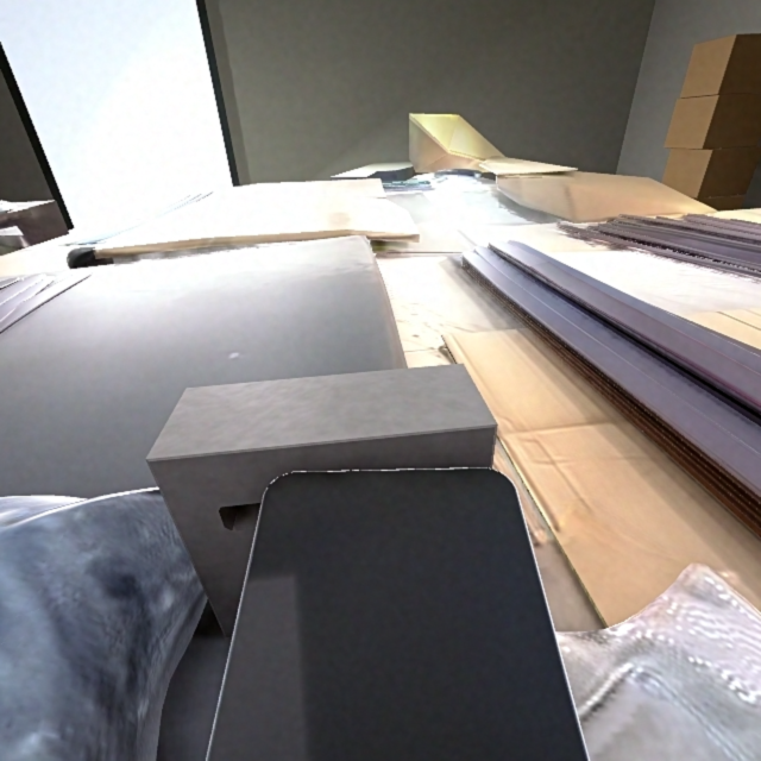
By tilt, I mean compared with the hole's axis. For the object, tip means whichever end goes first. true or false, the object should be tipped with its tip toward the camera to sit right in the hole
false
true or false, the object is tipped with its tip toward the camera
true
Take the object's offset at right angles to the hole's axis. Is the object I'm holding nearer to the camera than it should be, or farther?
It's nearer than it should be.
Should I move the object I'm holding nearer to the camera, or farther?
I should move it farther.
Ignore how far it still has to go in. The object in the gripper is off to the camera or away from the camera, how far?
To the camera, 16.1 mm.
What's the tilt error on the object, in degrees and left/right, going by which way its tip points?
6° right
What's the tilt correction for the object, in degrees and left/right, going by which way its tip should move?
6° left
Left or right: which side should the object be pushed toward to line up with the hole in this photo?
left
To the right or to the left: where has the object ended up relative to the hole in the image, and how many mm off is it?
To the right, 17.3 mm
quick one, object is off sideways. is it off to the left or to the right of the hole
to the right
